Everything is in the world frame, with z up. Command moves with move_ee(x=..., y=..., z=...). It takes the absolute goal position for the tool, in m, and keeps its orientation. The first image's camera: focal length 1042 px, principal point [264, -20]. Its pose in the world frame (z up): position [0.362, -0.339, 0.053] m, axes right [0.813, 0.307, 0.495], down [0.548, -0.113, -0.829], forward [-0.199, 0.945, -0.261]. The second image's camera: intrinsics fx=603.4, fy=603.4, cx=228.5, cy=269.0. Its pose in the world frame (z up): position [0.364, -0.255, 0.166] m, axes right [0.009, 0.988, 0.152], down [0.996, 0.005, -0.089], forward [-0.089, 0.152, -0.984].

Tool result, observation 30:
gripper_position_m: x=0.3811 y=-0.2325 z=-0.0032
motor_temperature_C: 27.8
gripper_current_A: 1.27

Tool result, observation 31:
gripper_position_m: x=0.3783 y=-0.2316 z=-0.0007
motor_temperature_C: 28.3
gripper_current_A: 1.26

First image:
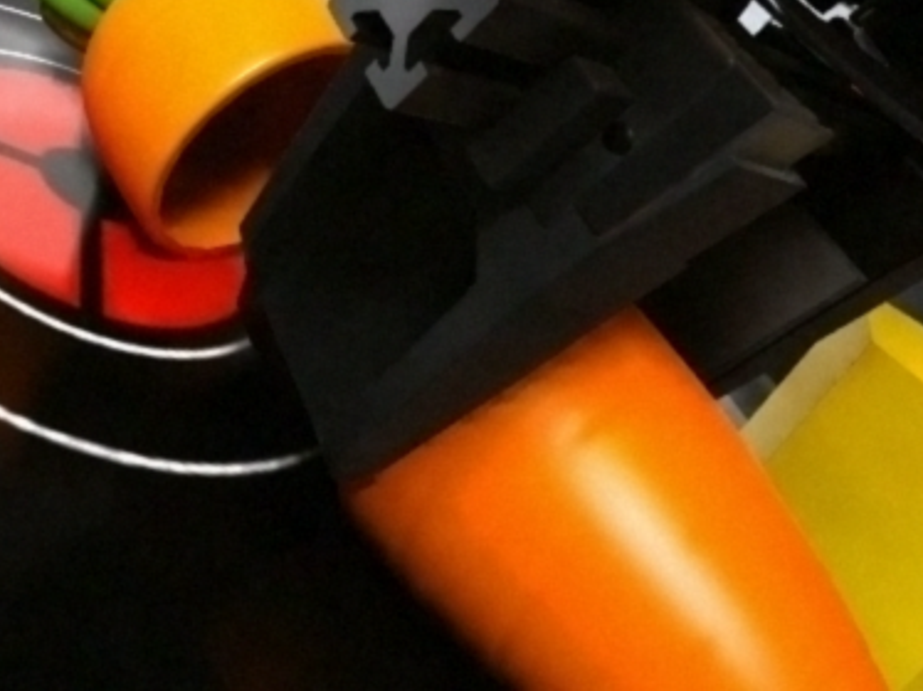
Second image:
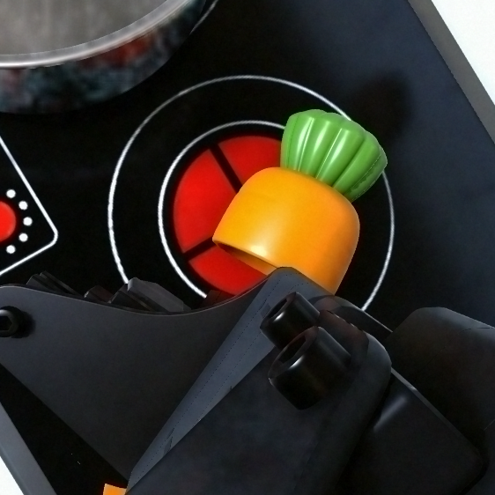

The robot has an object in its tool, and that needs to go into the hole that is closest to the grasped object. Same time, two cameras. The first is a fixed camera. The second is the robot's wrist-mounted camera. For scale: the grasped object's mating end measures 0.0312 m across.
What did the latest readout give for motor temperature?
28.3 C
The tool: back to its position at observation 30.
move_ee(x=0.3811, y=-0.2325, z=-0.0032)
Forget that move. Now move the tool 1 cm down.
move_ee(x=0.3783, y=-0.2316, z=-0.0107)
